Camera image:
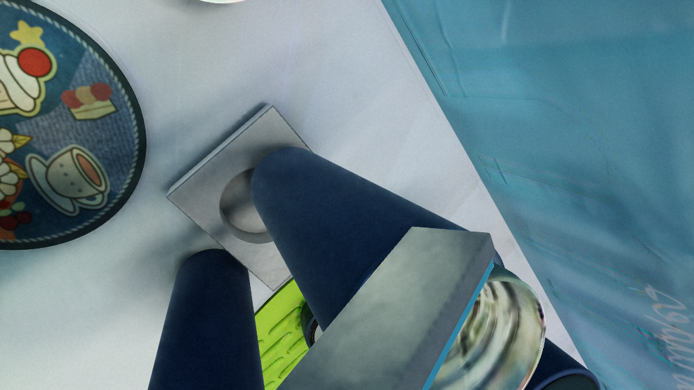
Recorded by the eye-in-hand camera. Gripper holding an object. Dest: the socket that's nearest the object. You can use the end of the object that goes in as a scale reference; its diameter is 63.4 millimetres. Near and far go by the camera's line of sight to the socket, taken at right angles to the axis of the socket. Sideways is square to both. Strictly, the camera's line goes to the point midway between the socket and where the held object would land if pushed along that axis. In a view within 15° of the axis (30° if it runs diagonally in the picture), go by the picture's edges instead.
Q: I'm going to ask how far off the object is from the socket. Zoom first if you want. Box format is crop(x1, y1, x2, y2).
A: crop(160, 60, 400, 300)
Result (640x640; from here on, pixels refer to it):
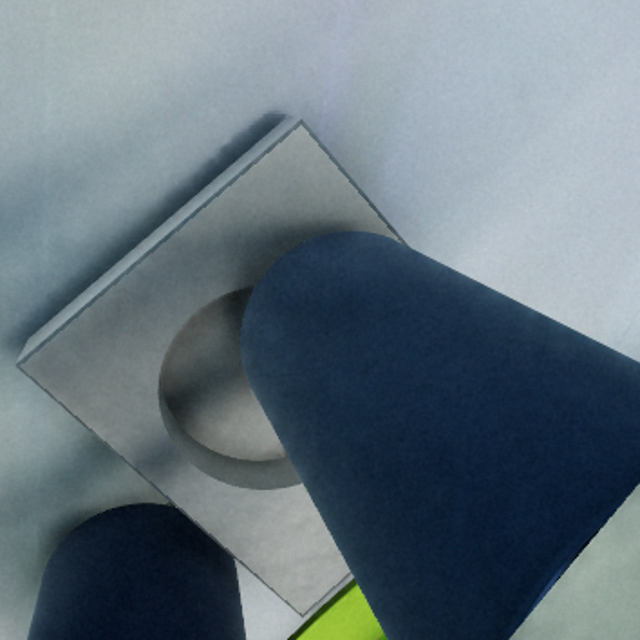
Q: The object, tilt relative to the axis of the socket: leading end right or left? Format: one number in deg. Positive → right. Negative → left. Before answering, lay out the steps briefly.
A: Leading end at (349, 337)
50 mm back along its center line: (397, 383)
If it were straight, that would be at (383, 386)
The difference has a component of 13.9 px right
At about 4.04 px/mm, that's 13.9 / 4.04 = 3.4 mm
Its tail end leans asin(3.4 / 50) = 4° that way, so its leading end points left
=> -4
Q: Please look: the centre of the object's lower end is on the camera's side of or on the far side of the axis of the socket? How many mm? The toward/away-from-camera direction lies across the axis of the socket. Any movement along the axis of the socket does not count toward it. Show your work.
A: Leading end at (349, 337), socket at (271, 390)
Gap along the axis ≈ 16.7 mm
Pushed straight in, it lands at (339, 323)
Its miss has a component of 30.3 px towards the camera
Scale that way ≈ 3.1 px/mm
Offset = 30.3 / 3.1 = 9.8 mm
=> 9.8 mm to the camera's side
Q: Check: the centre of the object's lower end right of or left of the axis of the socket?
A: right
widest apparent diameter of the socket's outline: 220 px
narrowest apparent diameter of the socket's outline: 203 px
